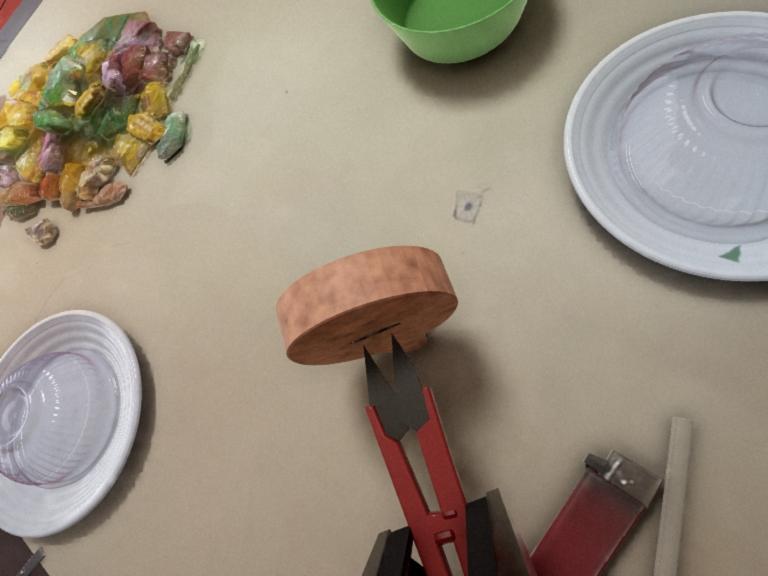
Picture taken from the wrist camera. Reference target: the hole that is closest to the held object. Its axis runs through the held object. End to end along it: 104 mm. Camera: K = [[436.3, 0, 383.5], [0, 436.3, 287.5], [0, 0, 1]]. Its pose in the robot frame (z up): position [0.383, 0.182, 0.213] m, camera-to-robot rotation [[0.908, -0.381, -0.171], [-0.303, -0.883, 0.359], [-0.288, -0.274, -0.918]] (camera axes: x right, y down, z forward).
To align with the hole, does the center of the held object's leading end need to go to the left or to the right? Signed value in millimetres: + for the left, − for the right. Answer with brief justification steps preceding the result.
Leading end at [377, 338], hole at [375, 333]
Gap along the axis ≈ 3.0 mm
Pushed straight in, it lands at [375, 331]
Its miss has a component of 0.6 px to the right
Scale that way ≈ 2.61 px/mm
Offset = 0.6 / 2.61 = 0.2 mm
So: 0.2
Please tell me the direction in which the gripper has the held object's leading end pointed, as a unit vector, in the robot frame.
[-0.01, 1.00, 0.02]
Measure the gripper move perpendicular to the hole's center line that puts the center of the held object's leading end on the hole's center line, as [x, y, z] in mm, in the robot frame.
[-0.9, 0.0, -2.5]
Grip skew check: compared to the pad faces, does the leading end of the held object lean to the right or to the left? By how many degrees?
2 deg right
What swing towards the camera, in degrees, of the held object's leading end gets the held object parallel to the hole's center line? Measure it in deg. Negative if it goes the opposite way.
-1
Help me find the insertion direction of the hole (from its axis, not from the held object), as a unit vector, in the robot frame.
[0.00, 1.00, 0.00]
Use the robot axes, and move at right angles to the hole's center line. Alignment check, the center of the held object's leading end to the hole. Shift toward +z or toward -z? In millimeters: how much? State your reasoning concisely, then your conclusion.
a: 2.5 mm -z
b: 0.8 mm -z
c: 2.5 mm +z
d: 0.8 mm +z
Move to the right ≈ -0.2 mm, along [0.97, 0.00, -0.24]
Move further from the camera ≈ 2.6 mm, along [-0.24, 0.00, -0.97]
z: -0.2 × -0.24 + 2.6 × -0.97 = -2.5 mm
So: a
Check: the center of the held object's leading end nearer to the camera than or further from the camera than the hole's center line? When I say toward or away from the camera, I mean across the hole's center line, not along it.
Nearer
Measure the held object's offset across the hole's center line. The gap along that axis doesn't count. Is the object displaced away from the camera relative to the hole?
No
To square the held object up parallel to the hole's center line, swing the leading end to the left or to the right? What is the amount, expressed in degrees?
1 deg right
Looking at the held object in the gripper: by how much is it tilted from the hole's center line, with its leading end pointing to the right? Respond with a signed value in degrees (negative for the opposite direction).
-1
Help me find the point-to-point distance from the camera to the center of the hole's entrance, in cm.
17.0 cm
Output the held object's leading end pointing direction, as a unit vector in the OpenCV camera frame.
[-0.32, -0.88, 0.34]
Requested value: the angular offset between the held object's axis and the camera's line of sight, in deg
76
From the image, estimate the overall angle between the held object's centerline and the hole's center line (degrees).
1
